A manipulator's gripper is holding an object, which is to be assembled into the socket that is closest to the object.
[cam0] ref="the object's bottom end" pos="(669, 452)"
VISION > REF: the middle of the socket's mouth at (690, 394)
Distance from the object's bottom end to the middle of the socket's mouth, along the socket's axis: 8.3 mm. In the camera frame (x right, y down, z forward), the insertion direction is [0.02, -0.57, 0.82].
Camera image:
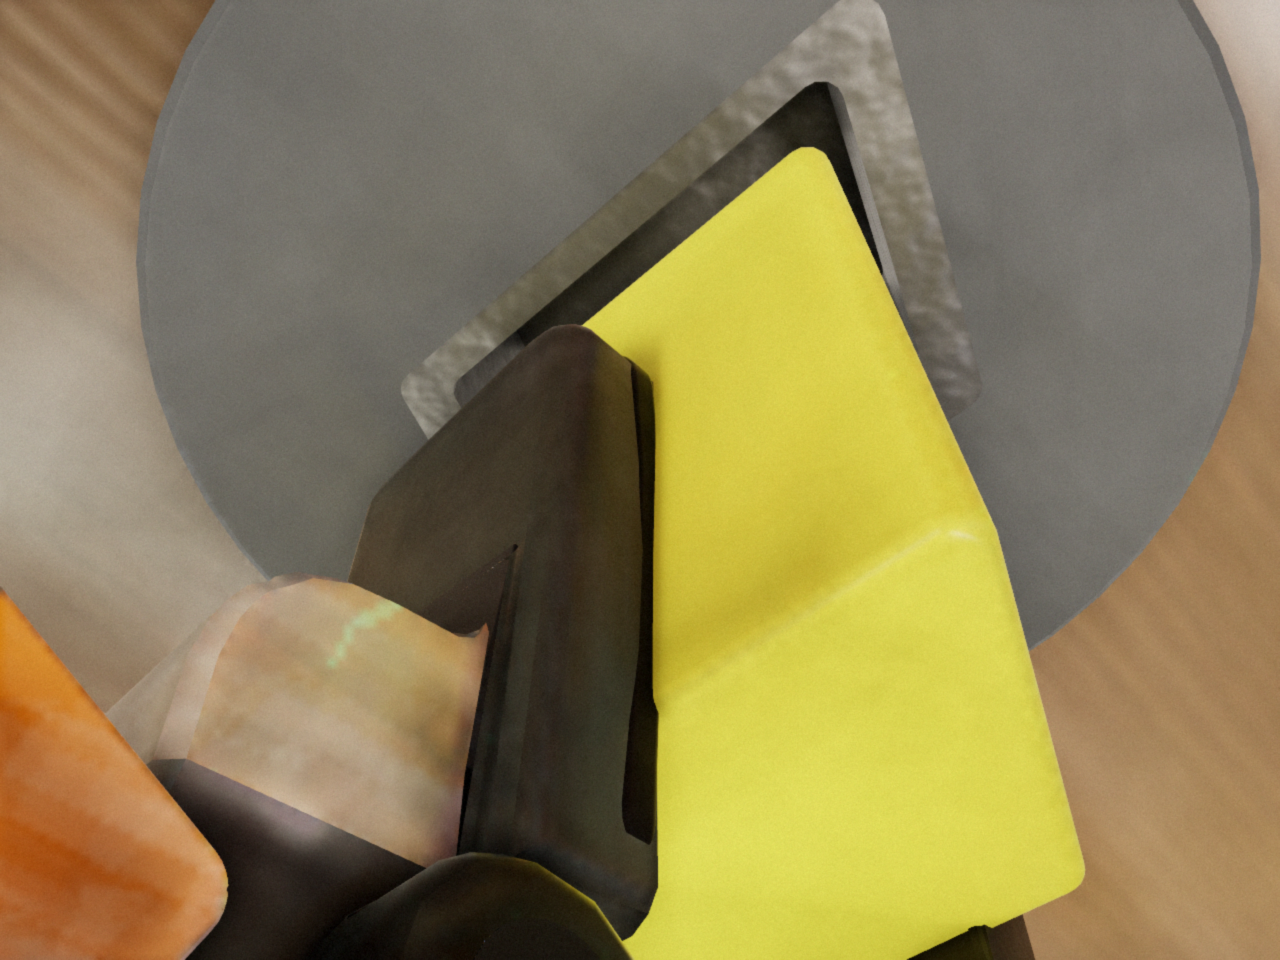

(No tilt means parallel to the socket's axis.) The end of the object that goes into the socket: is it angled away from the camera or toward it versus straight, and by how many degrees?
Toward the camera, 2°
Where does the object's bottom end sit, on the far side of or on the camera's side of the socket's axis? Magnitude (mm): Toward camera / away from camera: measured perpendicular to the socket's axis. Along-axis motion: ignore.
0.4 mm to the far side
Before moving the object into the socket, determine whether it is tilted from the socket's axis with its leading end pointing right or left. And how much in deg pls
3° left
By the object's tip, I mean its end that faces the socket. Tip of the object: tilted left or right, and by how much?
Left by 3°
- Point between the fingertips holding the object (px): (677, 551)
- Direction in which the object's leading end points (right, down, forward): [-0.03, -0.61, 0.79]
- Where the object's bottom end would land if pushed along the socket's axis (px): (669, 399)
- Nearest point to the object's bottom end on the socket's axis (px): (693, 446)
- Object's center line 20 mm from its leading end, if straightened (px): (671, 619)
